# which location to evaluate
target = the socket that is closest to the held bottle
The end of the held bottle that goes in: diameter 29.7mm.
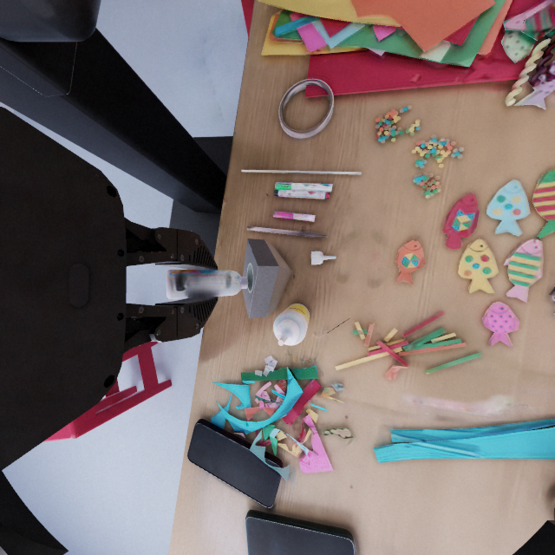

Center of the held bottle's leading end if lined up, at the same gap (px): (247, 278)
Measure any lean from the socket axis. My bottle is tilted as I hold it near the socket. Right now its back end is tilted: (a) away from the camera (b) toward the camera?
b
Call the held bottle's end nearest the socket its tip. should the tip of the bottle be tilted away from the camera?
no
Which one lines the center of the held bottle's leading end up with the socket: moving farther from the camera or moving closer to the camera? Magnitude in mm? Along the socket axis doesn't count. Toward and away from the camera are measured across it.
Unclear from this view: somewhere between 16.0 mm closer and 8.0 mm farther. I'd look again from closer, or from another side.
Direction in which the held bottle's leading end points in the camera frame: [0.85, 0.00, 0.53]
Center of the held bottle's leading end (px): (245, 282)
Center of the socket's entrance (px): (249, 278)
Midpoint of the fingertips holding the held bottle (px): (206, 283)
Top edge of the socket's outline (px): (249, 265)
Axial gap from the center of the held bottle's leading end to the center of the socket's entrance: 3.5 mm
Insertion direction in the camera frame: [0.93, -0.01, 0.37]
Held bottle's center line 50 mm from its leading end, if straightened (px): (203, 283)
